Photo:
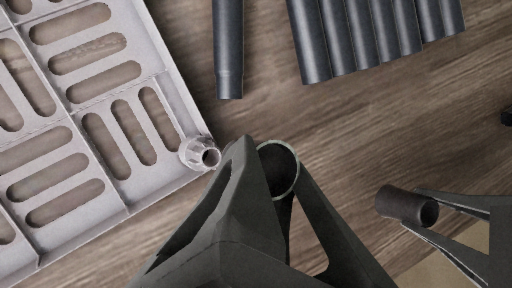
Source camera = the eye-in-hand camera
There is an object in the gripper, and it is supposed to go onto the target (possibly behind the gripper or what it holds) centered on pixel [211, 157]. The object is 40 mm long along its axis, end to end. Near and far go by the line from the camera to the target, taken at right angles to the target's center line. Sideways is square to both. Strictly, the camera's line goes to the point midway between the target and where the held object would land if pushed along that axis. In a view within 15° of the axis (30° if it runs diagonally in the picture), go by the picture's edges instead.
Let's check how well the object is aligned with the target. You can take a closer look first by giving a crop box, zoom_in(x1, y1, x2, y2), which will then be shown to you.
zoom_in(170, 100, 290, 220)
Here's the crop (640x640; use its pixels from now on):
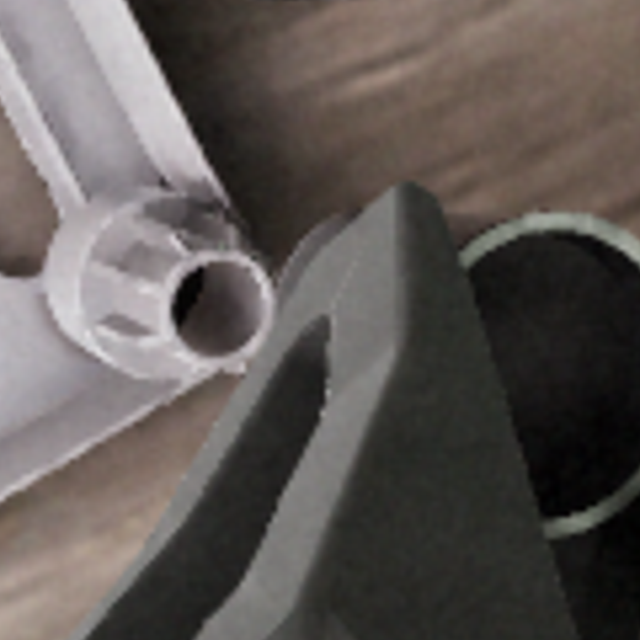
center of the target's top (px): (219, 308)
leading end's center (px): (372, 312)
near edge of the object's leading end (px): (277, 271)
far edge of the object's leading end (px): (462, 351)
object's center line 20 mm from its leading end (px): (453, 341)
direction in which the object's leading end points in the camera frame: [-0.42, -0.10, 0.90]
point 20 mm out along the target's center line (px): (272, 333)
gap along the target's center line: 30.3 mm
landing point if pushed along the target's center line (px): (279, 277)
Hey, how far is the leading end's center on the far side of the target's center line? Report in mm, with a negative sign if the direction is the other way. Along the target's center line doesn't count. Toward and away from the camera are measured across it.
5.4
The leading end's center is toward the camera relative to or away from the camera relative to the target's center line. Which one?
away
